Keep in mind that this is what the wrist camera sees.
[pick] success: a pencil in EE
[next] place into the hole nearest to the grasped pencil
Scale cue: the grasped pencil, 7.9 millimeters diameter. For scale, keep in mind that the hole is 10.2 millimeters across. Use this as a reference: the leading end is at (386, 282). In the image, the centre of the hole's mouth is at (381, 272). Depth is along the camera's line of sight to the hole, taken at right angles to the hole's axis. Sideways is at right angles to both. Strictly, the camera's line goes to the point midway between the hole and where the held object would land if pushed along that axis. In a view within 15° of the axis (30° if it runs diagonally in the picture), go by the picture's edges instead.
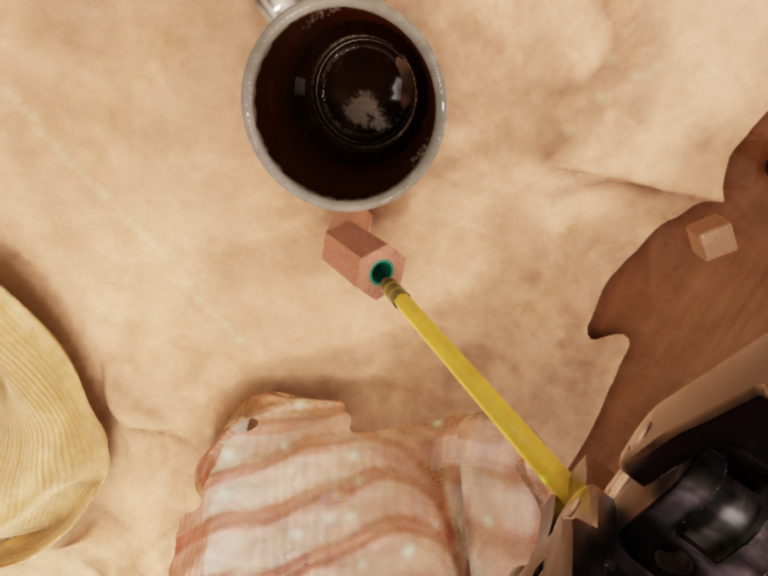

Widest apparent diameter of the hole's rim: 23 px
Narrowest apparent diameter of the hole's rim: 18 px
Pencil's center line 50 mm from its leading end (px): (437, 341)
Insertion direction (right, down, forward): [-0.50, -0.38, 0.78]
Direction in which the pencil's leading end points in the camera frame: [-0.36, -0.43, 0.83]
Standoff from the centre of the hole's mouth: 9.8 mm
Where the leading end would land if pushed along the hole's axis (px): (375, 274)
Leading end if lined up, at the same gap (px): (392, 280)
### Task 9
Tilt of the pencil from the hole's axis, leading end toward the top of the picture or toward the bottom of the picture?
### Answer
Up
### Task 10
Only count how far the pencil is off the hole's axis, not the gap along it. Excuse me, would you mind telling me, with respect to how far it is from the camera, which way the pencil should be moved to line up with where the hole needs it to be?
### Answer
Farther from the camera
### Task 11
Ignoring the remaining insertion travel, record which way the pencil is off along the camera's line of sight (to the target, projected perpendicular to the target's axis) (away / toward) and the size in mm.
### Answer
Toward, 2.3 mm
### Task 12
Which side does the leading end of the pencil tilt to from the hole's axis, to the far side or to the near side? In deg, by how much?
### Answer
Far side, 6°
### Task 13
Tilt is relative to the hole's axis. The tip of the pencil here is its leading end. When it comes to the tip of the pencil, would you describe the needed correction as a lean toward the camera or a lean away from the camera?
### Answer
Toward
